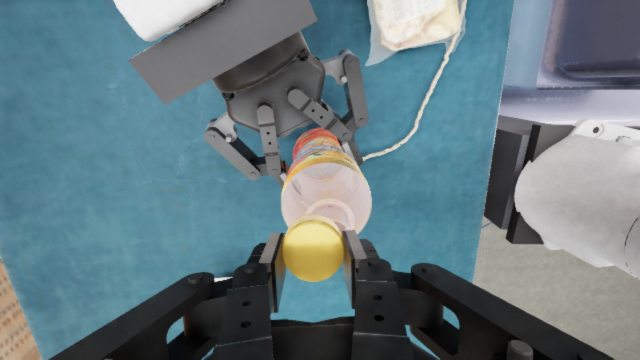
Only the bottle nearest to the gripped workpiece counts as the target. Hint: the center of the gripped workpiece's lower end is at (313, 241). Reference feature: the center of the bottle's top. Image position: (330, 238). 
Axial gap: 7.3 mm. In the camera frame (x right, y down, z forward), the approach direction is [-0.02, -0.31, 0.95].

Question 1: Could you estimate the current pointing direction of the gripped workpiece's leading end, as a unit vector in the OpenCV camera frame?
[-0.03, -0.03, 1.00]
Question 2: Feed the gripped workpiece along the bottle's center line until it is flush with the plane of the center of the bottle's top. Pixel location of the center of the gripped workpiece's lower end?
(313, 235)
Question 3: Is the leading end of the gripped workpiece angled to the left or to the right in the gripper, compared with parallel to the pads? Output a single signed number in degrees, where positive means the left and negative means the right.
0.4
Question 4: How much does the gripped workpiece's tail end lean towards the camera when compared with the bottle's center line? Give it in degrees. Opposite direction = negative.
16.1
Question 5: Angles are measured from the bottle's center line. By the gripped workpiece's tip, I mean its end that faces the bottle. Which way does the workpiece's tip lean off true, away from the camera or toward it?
Away
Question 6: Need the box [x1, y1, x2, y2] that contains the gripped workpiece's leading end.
[284, 213, 341, 269]
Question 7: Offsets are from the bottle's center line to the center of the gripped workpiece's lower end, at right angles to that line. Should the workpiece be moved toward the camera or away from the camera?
away from the camera
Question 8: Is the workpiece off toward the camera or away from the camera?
toward the camera
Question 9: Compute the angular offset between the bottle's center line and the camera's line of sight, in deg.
29.2
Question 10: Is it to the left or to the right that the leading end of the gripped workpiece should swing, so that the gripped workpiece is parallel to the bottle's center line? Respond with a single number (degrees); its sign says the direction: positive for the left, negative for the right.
-1.3
